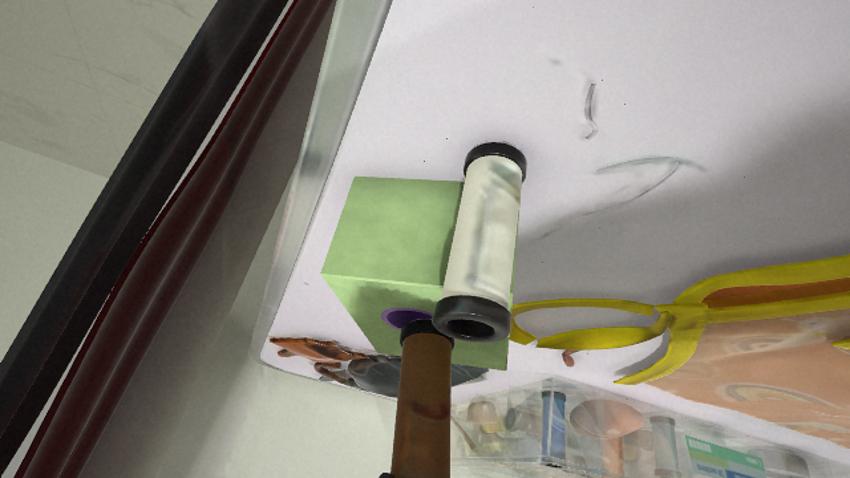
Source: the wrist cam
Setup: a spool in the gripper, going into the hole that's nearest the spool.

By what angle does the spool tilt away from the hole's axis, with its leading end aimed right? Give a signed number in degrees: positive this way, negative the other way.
-6
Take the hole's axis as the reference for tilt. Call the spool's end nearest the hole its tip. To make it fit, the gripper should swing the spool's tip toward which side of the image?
Right
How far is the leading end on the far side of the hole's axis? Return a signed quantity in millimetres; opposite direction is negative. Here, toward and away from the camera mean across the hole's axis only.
-0.7
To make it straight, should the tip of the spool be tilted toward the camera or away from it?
The tip should be tilted 12° toward the camera.
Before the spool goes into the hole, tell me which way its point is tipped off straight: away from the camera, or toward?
Away
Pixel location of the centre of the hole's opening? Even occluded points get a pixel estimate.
[416, 323]
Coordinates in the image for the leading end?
[427, 332]
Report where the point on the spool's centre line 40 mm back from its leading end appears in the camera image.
[420, 459]
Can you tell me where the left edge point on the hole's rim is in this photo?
[386, 317]
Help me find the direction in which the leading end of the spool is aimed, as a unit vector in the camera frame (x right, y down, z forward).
[0.05, -0.73, 0.68]
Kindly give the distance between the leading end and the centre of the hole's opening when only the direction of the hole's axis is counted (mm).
2.9 mm
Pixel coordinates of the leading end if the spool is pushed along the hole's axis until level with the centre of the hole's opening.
[429, 324]
